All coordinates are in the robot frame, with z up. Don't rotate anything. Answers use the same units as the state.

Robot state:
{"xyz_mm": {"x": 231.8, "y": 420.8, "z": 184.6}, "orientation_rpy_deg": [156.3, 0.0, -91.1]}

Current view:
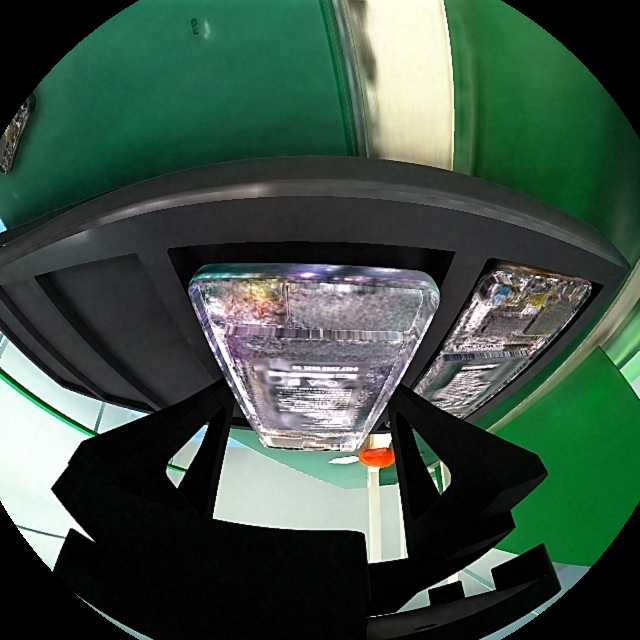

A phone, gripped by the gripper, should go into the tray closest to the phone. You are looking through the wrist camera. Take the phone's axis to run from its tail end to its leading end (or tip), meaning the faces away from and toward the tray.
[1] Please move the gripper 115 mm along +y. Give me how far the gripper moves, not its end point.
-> {"x": 0.0, "y": 115.0, "z": 0.0}
